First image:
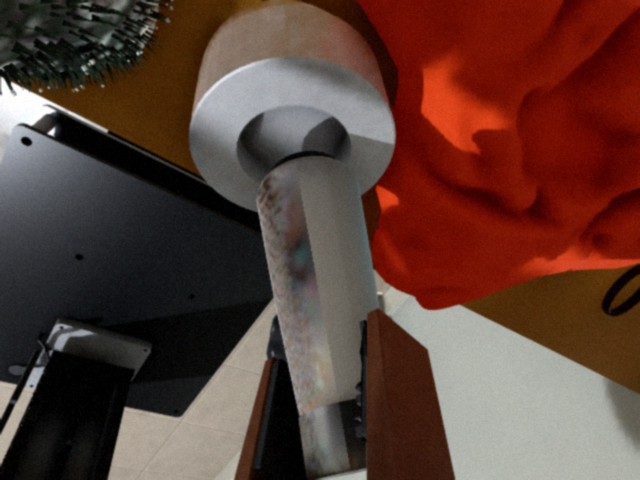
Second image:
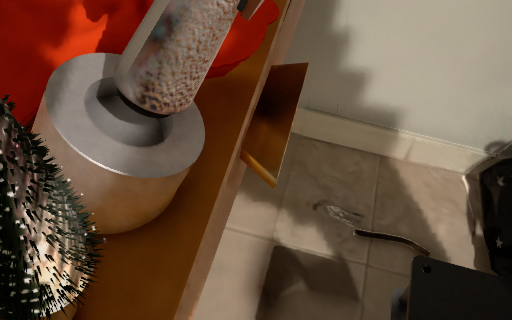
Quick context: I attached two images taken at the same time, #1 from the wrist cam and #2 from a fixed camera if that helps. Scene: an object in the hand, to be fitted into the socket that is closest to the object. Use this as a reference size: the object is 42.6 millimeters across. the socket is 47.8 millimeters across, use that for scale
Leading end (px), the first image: (304, 176)
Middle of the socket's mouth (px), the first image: (294, 153)
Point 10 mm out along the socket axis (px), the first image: (295, 170)
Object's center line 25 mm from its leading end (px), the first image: (313, 225)
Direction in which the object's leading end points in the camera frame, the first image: [-0.16, -0.86, 0.49]
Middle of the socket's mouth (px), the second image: (130, 110)
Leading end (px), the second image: (145, 98)
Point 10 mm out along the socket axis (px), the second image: (136, 97)
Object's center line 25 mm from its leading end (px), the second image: (166, 61)
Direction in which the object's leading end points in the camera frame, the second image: [-0.50, 0.67, 0.55]
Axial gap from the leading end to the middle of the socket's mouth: 5.9 mm
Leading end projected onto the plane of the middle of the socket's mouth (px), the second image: (142, 105)
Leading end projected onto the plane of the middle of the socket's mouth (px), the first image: (304, 166)

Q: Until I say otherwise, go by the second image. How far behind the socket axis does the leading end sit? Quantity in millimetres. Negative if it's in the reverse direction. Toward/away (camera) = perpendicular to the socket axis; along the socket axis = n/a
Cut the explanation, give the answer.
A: +7.7

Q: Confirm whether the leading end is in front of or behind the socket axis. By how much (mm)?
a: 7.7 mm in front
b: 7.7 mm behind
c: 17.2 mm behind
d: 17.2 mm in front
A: b

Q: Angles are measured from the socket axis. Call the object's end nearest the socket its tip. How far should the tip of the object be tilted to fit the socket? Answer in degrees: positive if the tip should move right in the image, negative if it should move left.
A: +2°

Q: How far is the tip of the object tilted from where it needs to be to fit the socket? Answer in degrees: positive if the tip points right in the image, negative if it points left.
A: -2°

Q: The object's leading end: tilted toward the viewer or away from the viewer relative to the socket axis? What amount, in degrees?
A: Toward, 7°

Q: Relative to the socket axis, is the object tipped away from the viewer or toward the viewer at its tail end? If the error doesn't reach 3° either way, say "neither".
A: Away
